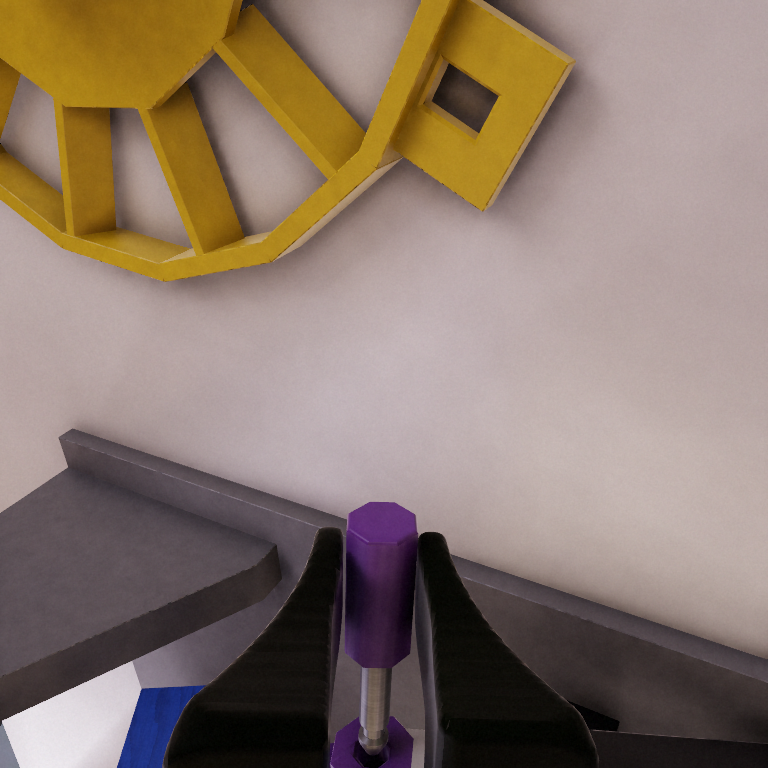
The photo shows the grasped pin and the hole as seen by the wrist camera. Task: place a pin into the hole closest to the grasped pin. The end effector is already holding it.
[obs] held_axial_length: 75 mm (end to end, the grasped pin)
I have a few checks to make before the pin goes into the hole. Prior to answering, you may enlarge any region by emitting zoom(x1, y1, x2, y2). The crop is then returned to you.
zoom(310, 658, 420, 768)
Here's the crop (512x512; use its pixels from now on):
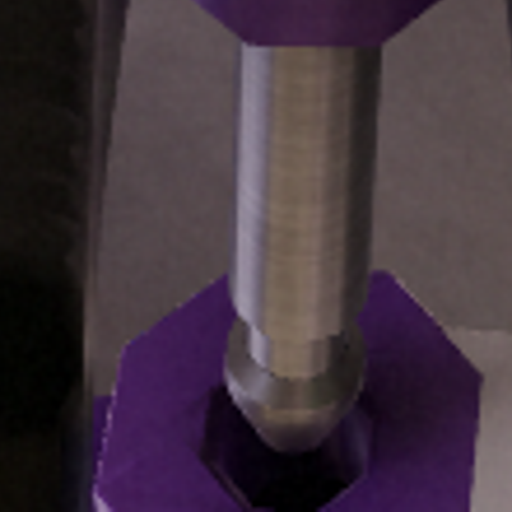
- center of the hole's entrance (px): (292, 434)
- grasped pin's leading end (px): (292, 424)
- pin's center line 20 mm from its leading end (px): (303, 177)
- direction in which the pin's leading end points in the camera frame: [-0.04, 0.90, 0.43]
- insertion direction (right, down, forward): [0.06, 0.88, 0.47]
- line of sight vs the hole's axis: 35°
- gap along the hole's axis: 1 mm
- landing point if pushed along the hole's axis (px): (294, 436)
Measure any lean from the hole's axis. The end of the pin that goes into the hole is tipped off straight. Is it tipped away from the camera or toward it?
toward
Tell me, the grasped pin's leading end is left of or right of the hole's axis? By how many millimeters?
0 mm
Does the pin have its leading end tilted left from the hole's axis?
yes
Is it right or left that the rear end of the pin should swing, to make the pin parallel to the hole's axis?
left
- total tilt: 6°
